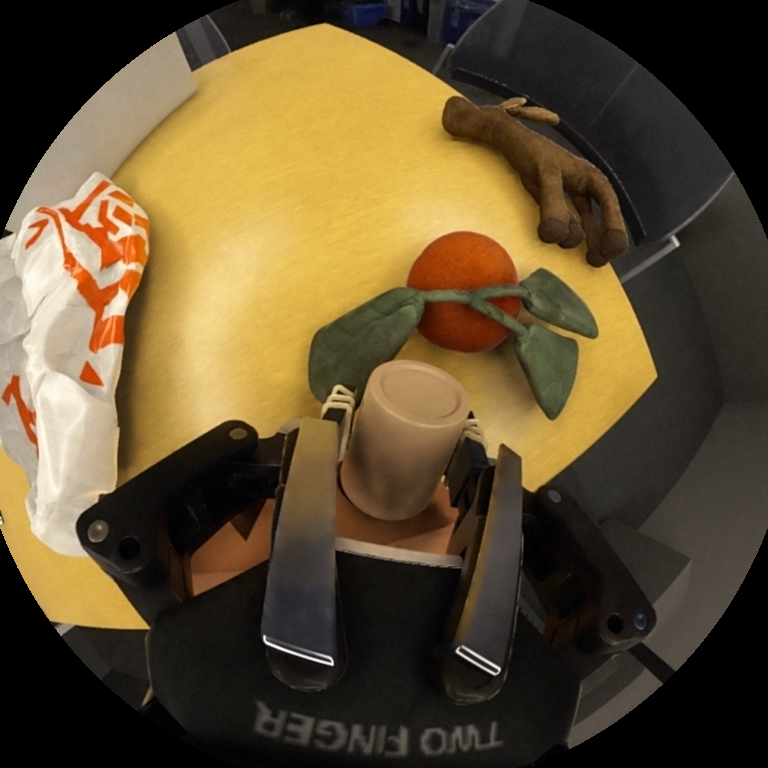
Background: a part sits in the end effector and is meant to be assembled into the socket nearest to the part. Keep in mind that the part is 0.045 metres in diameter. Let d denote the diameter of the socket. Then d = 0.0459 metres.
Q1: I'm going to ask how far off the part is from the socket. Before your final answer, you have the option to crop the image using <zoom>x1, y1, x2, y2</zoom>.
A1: <zoom>280, 300, 540, 560</zoom>
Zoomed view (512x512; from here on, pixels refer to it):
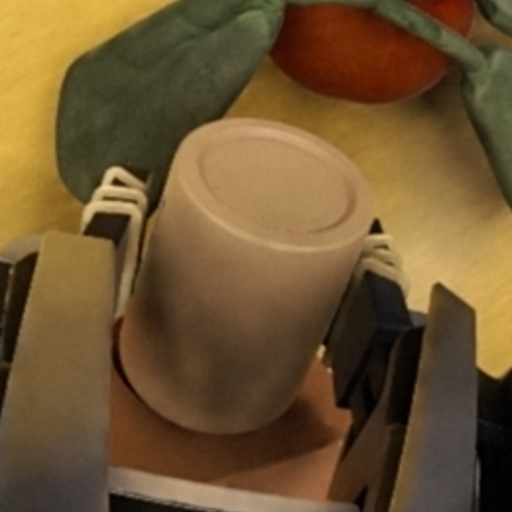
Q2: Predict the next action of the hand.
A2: Tilt the part's rear end 9 degrees further from the camera, pivoting on its leading end. Shift the part 3.1 mm to the left and 5.1 mm further from the camera. Then push it straight in.
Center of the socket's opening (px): x=199, y=352
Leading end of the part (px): x=214, y=349
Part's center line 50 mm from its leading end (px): x=273, y=190
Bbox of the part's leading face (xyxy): [119, 279, 303, 434]
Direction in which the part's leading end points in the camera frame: [-0.20, 0.79, 0.59]
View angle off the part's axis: 36 degrees
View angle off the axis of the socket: 45 degrees
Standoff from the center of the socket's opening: 7.5 mm
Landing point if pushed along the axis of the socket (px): x=207, y=369
